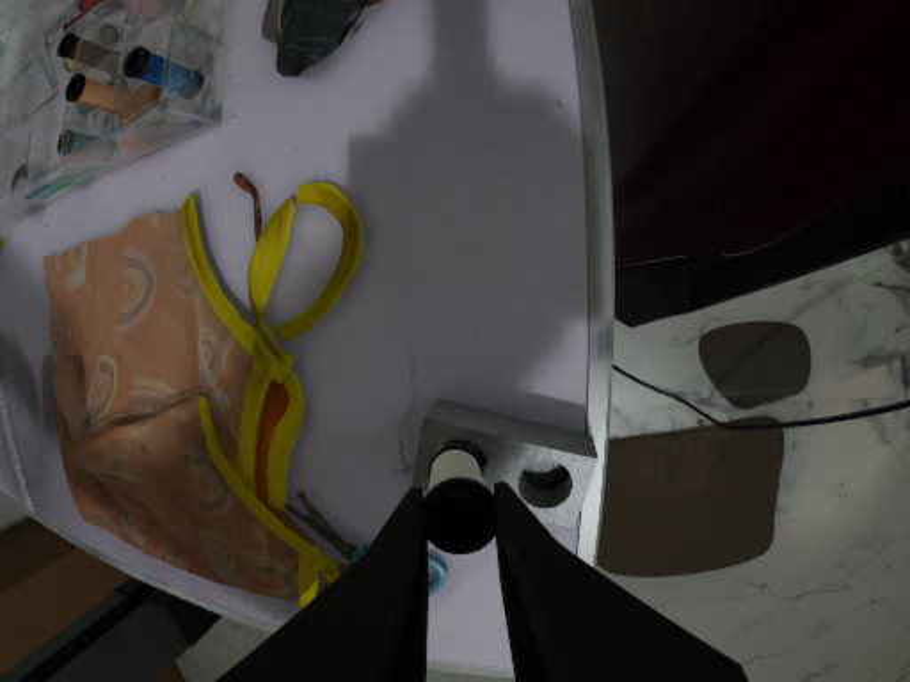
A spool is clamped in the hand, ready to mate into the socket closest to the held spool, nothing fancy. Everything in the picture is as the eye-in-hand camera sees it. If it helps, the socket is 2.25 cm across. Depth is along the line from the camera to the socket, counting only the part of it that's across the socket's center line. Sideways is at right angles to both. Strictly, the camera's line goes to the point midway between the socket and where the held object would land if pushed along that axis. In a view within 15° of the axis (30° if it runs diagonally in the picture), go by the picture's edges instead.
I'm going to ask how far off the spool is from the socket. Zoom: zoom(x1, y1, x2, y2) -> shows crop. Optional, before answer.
zoom(330, 340, 590, 600)
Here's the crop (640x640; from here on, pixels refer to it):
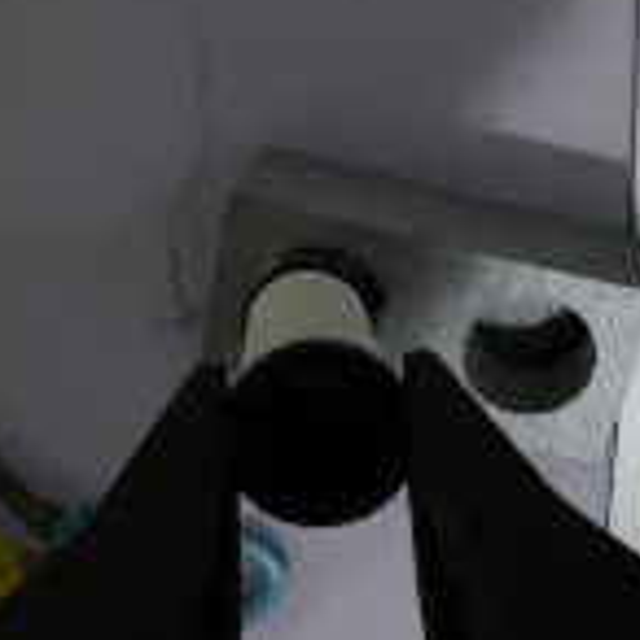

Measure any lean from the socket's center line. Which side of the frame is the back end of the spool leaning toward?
Right

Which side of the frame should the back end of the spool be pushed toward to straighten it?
Left

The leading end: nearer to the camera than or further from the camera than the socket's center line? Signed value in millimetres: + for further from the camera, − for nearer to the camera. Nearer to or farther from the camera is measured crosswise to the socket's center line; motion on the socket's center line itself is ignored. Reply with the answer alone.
-11

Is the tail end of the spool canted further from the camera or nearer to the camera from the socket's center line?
Nearer
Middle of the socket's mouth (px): (320, 307)
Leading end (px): (307, 320)
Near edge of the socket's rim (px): (346, 251)
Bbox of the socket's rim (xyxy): [255, 246, 387, 365]
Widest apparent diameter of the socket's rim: 135 px
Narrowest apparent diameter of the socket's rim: 118 px
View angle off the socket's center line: 26 deg
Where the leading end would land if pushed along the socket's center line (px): (340, 251)
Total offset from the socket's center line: 11 mm
